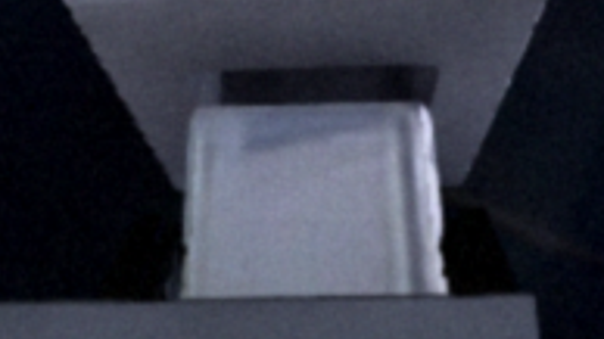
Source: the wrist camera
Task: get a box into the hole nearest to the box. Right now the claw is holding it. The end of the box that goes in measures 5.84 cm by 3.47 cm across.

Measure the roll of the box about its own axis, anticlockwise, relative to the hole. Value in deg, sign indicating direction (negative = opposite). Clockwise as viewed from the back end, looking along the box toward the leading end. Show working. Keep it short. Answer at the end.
Across its leading end, its midline runs from (215, 181) to (420, 176)
Matched to the hole, that would run from (215, 180) to (420, 177)
So it's rolled about 2° anticlockwise
Answer: 2
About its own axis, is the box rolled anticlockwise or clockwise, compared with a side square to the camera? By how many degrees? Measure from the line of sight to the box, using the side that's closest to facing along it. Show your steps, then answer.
Across its leading end, its midline runs from (215, 181) to (420, 176)
Square to the camera, that would run from (215, 179) to (419, 177)
So it's rolled about 2° anticlockwise
Answer: Anticlockwise, 2 degrees
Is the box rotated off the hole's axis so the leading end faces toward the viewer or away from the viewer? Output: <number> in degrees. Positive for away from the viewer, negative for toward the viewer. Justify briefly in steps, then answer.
If it were straight, the box would be seen about 78° from end-on
It's seen about 64° from end-on
Its back end leans 78 - 64 = 14° toward the viewer, so its leading end points away from the viewer
Answer: 14
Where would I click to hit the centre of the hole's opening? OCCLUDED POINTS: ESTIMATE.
(315, 122)
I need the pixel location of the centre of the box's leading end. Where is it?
(316, 178)
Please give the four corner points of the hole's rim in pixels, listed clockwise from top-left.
(183, 70), (441, 63), (415, 161), (221, 165)
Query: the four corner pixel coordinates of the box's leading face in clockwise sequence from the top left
(193, 99), (423, 92), (417, 243), (233, 247)
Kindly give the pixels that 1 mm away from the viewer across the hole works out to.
1.6
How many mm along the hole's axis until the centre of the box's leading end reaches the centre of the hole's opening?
9.8 mm
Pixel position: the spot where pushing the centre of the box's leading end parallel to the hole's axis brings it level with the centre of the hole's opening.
(314, 118)
